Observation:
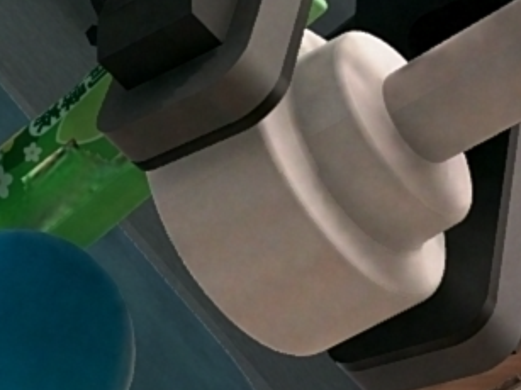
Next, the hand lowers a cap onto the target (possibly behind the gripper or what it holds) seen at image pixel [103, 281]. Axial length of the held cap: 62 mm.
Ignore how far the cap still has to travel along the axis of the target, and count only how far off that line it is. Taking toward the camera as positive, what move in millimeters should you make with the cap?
1.7 mm
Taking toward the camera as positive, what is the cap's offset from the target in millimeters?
-1.7 mm
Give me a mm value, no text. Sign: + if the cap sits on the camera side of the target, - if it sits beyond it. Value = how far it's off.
-1.7
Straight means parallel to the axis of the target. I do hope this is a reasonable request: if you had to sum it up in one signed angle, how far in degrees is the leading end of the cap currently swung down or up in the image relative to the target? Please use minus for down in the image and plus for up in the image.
+6°
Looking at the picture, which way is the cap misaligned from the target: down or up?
Down
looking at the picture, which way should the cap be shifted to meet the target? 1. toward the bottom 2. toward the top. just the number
2
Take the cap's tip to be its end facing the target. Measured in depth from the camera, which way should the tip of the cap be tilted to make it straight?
Toward the camera
